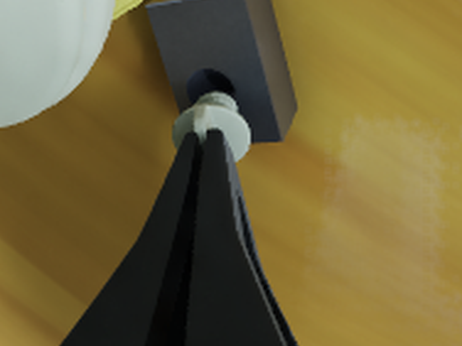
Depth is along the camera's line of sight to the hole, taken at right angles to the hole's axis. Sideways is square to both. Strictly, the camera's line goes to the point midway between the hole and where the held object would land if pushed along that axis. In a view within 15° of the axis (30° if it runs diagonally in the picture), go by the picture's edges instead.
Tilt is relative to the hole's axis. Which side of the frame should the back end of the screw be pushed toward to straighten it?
Left

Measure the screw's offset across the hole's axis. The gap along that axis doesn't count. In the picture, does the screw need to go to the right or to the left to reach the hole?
It needs to go to the left.

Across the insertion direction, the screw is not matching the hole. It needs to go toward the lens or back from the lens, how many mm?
Toward the lens, 1.7 mm.
